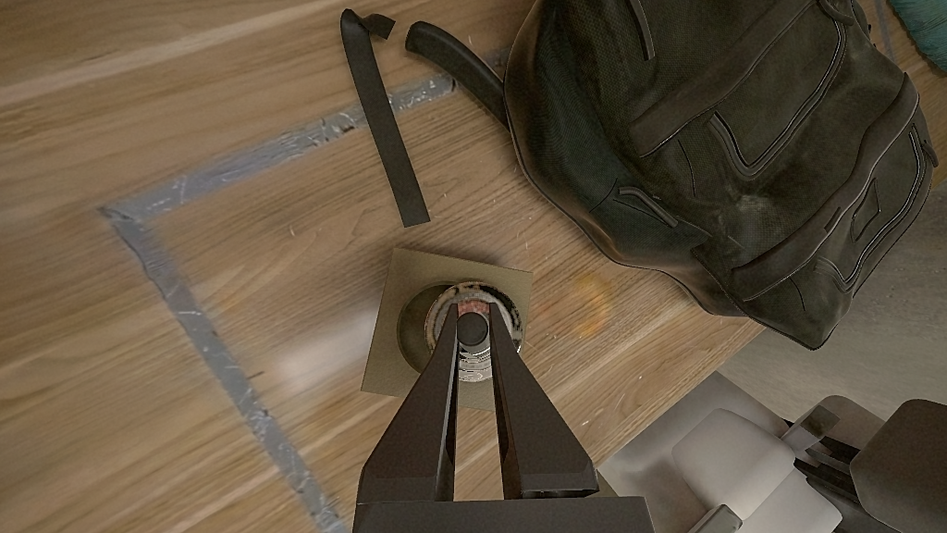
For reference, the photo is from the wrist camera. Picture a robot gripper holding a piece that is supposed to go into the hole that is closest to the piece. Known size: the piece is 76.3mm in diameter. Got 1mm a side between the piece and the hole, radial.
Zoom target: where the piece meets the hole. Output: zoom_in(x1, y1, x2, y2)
zoom_in(340, 210, 580, 450)
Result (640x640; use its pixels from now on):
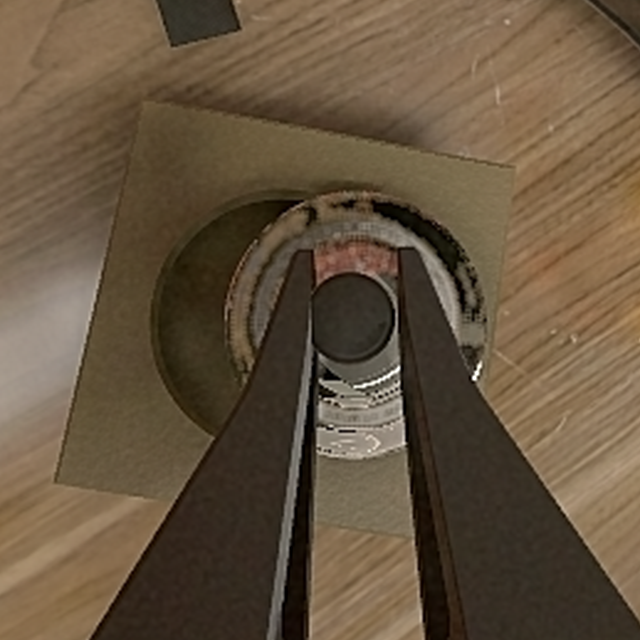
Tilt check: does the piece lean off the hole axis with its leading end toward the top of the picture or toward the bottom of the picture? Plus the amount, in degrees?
1° up
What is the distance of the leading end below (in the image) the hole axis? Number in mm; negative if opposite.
1.1
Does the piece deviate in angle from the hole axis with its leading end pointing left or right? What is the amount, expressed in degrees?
7° right
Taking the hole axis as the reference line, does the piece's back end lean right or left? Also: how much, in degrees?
7° left
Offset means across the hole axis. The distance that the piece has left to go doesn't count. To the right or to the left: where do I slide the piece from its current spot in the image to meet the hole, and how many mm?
To the left, 21.2 mm
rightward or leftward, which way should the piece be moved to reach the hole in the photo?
leftward
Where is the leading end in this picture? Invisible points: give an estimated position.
[355, 320]
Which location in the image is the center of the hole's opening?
[282, 317]
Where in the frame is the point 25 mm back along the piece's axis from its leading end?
[354, 320]
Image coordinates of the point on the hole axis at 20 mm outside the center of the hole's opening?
[284, 316]
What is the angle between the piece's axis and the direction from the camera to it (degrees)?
1
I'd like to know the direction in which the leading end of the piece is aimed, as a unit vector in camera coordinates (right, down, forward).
[0.01, 0.19, 0.98]
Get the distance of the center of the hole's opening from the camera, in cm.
26.8 cm
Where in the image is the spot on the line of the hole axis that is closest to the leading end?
[283, 317]
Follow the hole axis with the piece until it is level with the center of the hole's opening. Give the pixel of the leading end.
[352, 321]
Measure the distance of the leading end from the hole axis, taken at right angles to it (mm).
21.3
